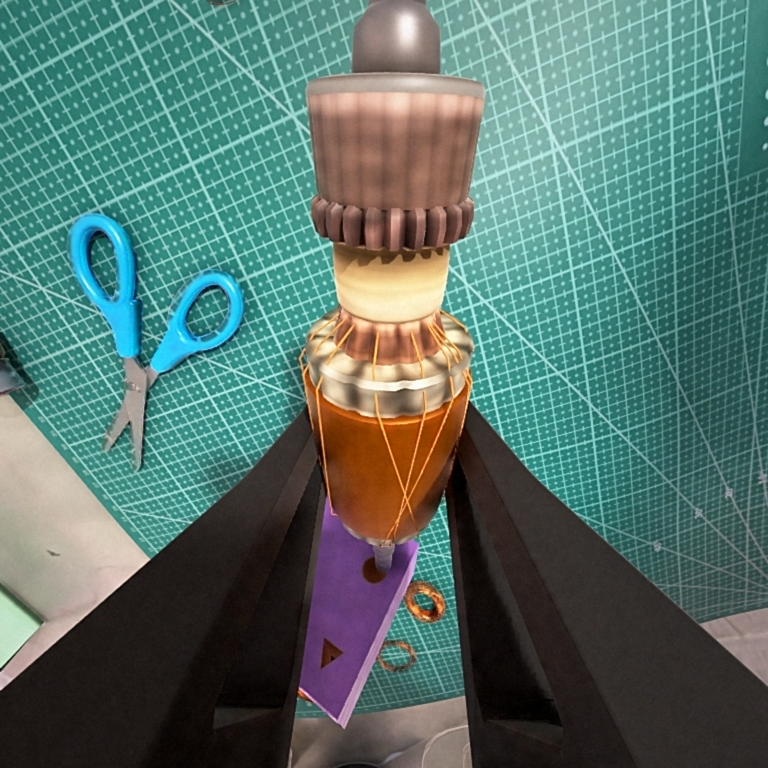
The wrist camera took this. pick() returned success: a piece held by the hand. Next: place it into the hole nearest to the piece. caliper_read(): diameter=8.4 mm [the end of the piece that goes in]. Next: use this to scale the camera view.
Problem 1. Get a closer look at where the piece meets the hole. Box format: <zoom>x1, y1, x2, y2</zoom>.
<zoom>340, 510, 440, 610</zoom>
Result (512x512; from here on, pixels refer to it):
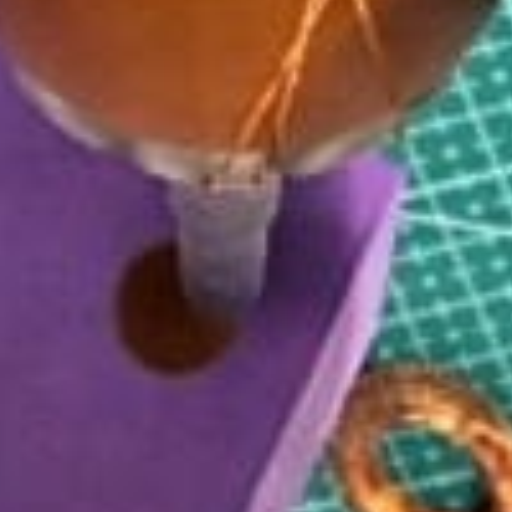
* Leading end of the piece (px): (221, 279)
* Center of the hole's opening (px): (175, 306)
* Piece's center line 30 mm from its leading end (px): (226, 106)
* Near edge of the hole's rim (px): (173, 372)
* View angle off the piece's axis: 19.7°
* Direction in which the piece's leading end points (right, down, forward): [-0.01, 0.77, 0.64]
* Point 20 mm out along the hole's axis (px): (174, 193)
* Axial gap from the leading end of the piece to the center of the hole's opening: 0.6 mm
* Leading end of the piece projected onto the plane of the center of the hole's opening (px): (221, 282)
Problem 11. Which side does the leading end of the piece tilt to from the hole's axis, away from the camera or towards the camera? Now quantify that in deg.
Away, 1.2°
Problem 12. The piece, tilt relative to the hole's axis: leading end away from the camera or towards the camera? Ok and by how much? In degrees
Away, 1.2°
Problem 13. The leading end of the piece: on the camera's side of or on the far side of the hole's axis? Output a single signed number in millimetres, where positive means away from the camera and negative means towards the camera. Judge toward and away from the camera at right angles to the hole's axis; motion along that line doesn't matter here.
1.7
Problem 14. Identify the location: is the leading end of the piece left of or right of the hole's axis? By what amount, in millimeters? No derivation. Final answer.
Right, 3.7 mm
